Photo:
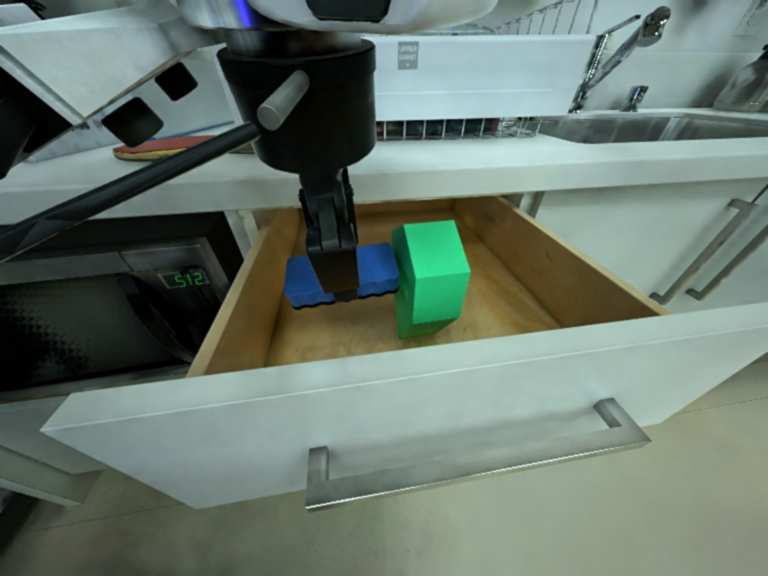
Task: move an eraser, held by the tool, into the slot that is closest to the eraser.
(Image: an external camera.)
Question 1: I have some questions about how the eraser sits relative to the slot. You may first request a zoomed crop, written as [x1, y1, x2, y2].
[220, 210, 430, 420]
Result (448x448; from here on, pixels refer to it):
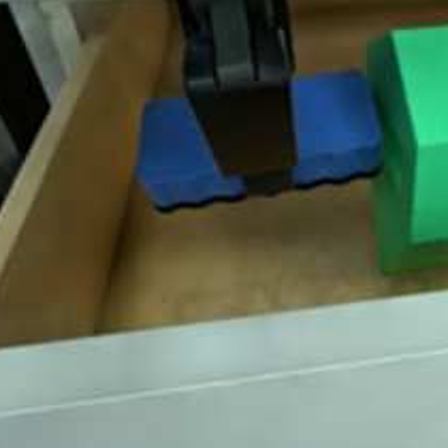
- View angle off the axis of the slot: 77.8°

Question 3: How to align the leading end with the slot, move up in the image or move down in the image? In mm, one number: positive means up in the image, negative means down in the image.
-8.2

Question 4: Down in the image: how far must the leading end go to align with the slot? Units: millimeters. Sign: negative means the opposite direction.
8.2
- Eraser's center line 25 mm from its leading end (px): [322, 128]
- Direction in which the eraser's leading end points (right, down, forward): [0.98, -0.17, 0.09]

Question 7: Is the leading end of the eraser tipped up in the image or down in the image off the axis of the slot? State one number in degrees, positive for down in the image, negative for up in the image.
-2.8

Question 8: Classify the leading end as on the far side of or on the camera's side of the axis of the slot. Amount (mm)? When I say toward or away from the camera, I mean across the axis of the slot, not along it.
Can't tell exactly from this view: somewhere between 4.0 mm to the camera's side and 16.0 mm to the far side. I'd look again from closer, or from another side.
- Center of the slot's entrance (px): [386, 136]
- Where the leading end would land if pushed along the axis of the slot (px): [381, 119]

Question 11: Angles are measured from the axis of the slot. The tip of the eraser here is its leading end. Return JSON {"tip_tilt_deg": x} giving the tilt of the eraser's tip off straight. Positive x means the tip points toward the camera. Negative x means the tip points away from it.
{"tip_tilt_deg": 2.7}

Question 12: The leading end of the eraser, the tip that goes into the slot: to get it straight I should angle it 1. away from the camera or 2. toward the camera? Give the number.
1
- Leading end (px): [374, 119]

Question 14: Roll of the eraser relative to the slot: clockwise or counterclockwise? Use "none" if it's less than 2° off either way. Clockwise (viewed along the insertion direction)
Clockwise
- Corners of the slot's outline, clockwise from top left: [373, 85], [402, 149], [400, 193], [373, 125]
